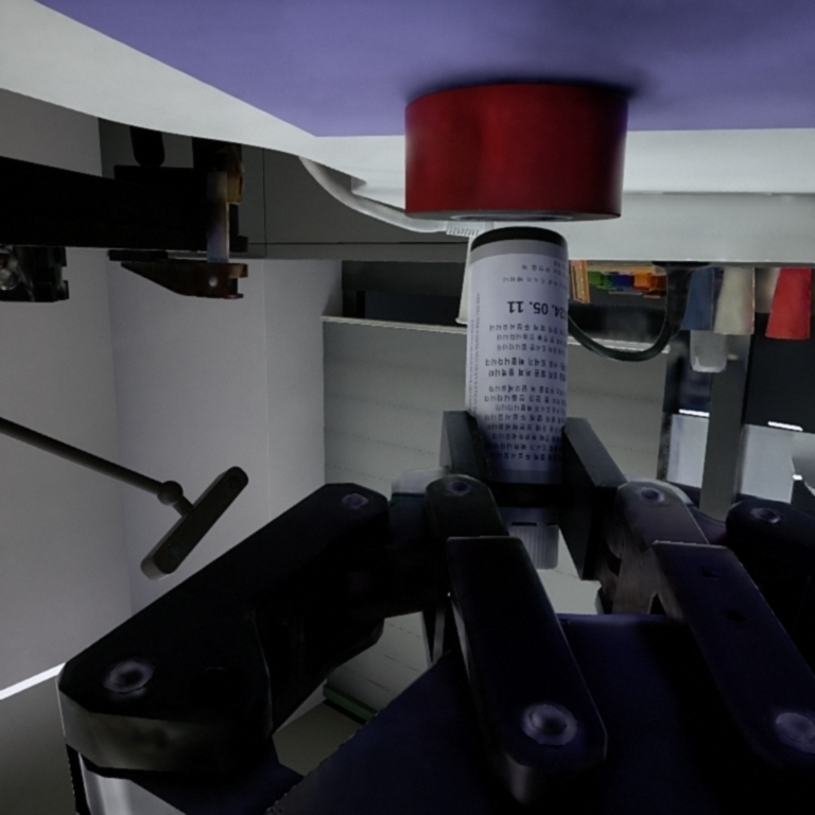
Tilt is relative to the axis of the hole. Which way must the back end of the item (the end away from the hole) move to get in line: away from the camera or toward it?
Away from the camera
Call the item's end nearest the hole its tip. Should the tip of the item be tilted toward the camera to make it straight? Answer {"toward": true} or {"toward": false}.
{"toward": true}
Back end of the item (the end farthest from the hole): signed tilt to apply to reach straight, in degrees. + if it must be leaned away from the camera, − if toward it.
19°
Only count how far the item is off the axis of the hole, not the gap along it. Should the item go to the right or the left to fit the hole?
It should go to the left.
